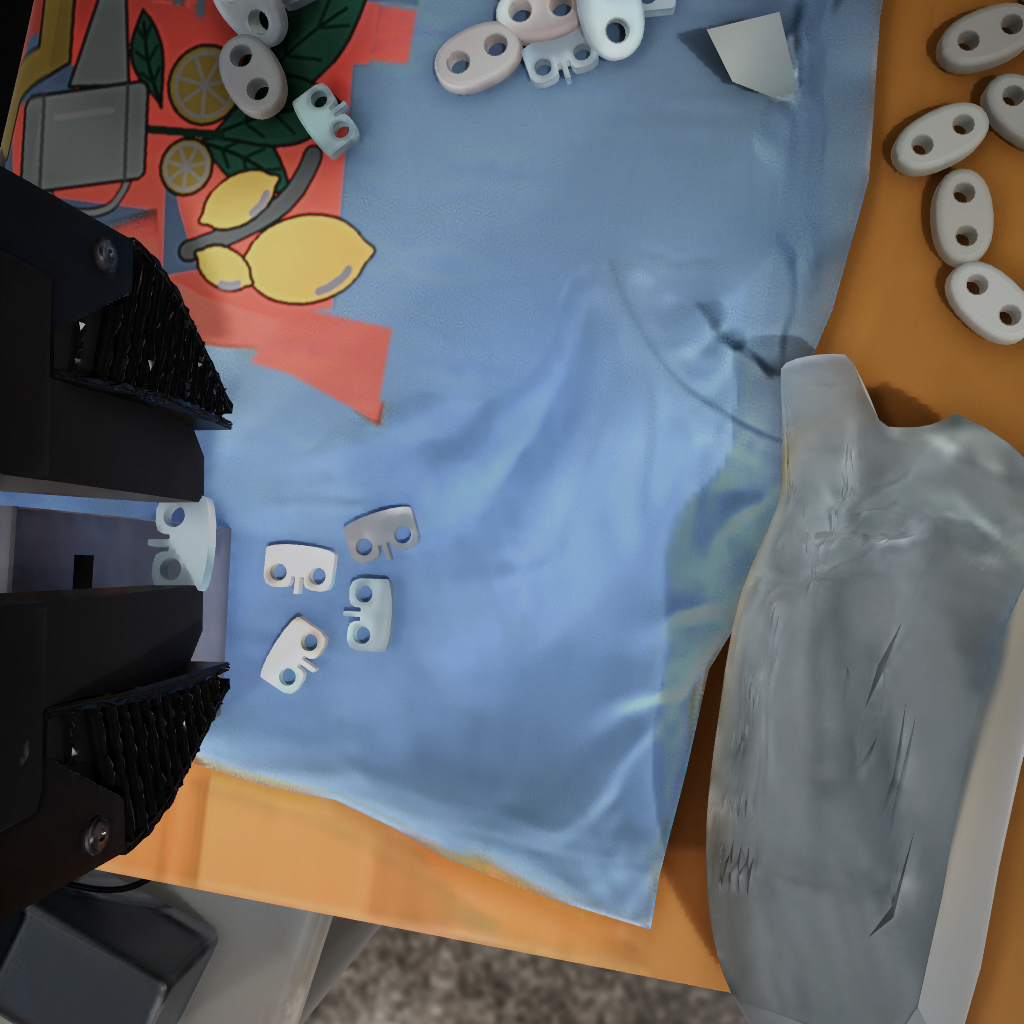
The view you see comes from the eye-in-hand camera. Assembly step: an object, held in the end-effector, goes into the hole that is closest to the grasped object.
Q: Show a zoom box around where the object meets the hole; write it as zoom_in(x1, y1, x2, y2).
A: zoom_in(0, 310, 470, 780)
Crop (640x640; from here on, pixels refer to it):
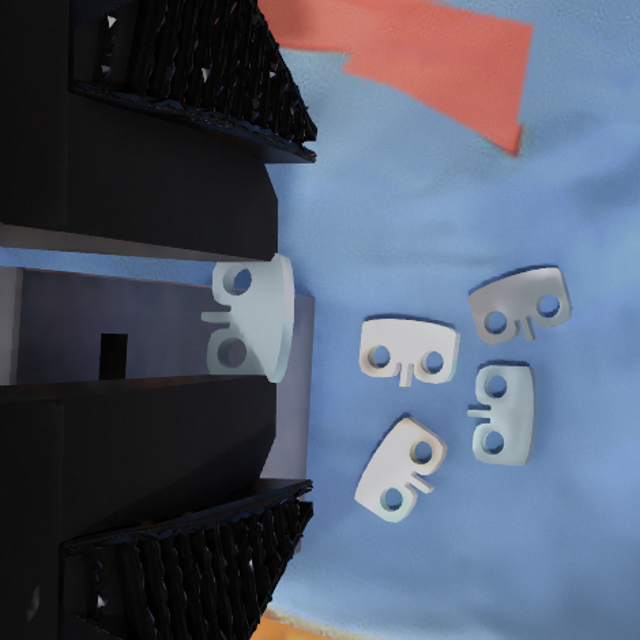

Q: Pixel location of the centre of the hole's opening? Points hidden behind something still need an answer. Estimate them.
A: (110, 410)

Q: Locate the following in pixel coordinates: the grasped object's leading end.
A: (206, 317)

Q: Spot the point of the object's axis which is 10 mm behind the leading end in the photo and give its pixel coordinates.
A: (273, 317)

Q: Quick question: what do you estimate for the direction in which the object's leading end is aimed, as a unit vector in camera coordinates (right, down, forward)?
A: [-0.99, 0.00, 0.16]

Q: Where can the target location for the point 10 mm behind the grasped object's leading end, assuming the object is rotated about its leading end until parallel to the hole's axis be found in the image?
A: (273, 320)

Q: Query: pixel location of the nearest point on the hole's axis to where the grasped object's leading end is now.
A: (189, 414)

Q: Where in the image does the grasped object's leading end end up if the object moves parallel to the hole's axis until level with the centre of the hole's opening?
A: (128, 314)

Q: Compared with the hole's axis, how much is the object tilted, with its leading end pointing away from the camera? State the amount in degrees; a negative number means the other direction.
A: 1.1

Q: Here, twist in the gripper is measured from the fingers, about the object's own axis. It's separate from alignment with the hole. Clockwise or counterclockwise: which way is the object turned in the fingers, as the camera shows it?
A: clockwise

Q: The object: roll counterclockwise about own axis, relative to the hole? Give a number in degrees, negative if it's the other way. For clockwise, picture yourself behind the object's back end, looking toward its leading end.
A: -5.6

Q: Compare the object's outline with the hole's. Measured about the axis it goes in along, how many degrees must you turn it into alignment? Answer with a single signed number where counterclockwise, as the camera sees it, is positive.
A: +5.6 degrees

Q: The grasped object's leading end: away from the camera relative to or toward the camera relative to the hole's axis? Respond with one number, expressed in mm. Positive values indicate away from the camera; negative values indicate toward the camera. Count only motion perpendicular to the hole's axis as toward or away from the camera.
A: 3.0

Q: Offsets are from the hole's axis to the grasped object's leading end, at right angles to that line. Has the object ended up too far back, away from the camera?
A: Yes

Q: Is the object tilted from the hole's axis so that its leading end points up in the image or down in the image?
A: Down

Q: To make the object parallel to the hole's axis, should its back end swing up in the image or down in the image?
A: Down
